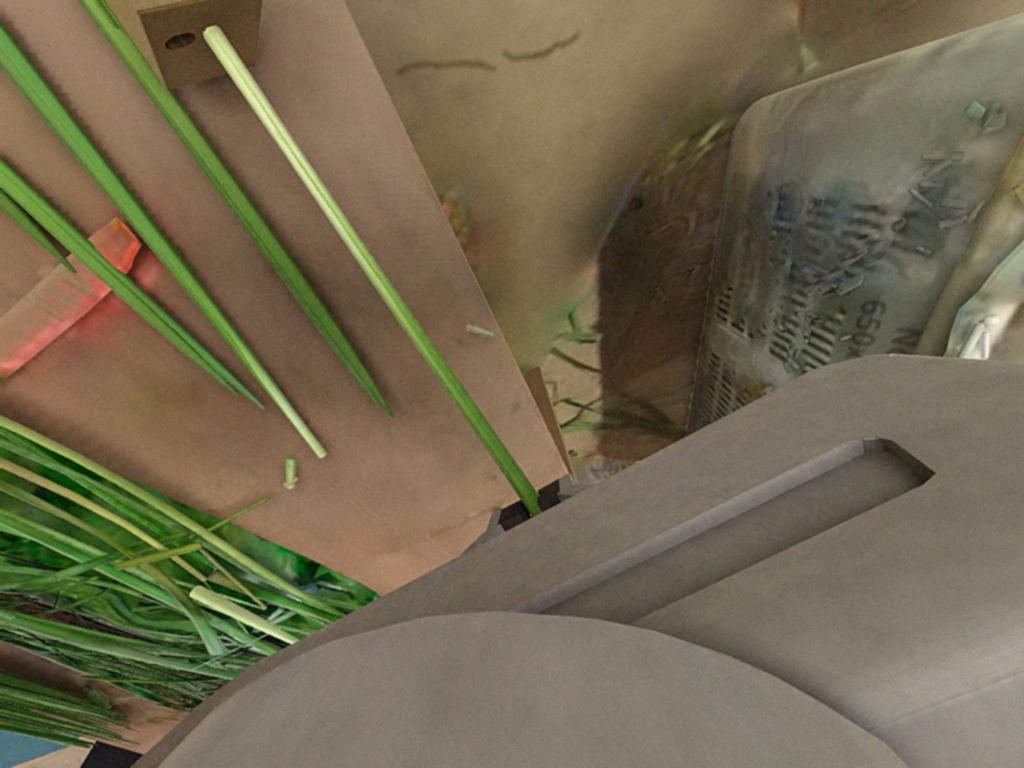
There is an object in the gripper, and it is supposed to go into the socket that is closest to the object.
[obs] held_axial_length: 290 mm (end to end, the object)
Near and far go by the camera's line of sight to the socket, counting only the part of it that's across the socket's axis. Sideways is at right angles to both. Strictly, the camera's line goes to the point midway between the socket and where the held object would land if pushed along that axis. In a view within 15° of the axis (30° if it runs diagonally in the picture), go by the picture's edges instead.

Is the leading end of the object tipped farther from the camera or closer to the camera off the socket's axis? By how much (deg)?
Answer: 13.7° farther

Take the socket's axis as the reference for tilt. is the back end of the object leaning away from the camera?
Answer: no

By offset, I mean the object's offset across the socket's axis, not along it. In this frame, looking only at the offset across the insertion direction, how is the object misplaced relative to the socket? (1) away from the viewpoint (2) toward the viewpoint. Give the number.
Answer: 2

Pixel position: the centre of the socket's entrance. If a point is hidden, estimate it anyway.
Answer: (180, 41)

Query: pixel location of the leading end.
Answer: (208, 28)

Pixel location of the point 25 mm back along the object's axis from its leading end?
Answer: (276, 128)

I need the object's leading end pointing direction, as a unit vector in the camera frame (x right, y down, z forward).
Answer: [-0.50, -0.81, -0.31]

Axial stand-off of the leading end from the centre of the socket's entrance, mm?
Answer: 2.8 mm

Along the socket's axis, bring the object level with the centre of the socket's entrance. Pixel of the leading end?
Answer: (200, 14)

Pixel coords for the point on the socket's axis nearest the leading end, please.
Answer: (188, 54)

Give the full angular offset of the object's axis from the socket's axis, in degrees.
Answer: 14.2
